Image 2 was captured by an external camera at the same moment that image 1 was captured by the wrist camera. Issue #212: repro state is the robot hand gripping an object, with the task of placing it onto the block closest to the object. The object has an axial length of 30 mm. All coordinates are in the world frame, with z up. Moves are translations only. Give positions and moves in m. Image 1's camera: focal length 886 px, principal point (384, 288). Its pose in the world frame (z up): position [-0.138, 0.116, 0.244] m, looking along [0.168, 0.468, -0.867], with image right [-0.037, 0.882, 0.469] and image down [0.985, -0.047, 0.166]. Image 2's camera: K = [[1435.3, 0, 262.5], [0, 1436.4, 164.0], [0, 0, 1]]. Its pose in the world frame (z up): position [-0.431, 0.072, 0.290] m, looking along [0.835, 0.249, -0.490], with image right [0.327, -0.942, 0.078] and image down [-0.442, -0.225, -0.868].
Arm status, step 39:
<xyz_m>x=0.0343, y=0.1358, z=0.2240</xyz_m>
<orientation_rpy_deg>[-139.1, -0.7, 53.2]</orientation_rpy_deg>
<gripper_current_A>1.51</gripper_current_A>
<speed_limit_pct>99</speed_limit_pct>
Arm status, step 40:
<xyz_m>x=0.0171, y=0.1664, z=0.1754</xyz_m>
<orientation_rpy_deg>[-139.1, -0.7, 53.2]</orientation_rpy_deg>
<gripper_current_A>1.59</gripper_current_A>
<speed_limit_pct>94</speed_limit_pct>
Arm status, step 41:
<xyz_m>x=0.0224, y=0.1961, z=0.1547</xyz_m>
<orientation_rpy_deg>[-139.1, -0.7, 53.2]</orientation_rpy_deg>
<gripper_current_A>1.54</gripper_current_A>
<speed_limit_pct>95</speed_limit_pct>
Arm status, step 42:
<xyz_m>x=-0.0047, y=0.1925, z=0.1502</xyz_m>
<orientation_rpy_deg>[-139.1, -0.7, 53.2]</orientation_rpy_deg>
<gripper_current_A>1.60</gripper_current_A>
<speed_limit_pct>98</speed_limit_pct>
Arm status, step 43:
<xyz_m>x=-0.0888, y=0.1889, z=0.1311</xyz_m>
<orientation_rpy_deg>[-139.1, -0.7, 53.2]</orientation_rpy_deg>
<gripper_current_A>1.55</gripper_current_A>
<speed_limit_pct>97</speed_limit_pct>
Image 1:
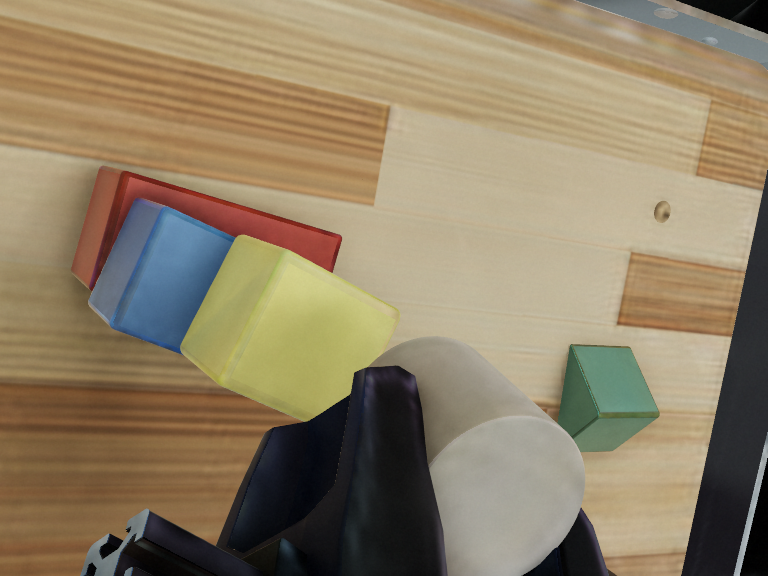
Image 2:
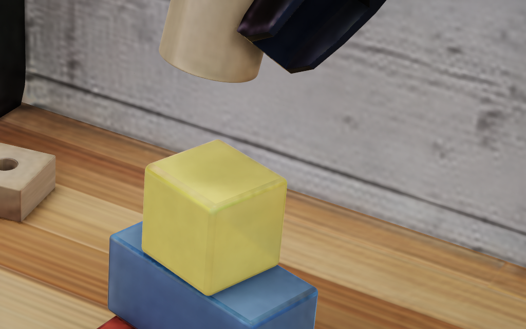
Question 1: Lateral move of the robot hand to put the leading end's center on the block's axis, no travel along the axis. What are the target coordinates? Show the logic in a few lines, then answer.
Now at x=-0.0888, y=0.1889, z=0.1311
Move by x=-0.0048, y=-0.0063, z=0.0000
x: -0.0888 - 0.0048 = -0.0936
y: 0.1889 - 0.0063 = 0.1826
z: 0.1311 + 0.0000 = 0.1311
Answer: x=-0.0936, y=0.1826, z=0.1311
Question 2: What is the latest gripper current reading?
1.55 A
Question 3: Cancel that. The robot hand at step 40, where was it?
x=0.0171, y=0.1664, z=0.1754
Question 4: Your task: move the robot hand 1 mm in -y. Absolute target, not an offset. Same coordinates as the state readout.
x=-0.0888, y=0.1879, z=0.1311
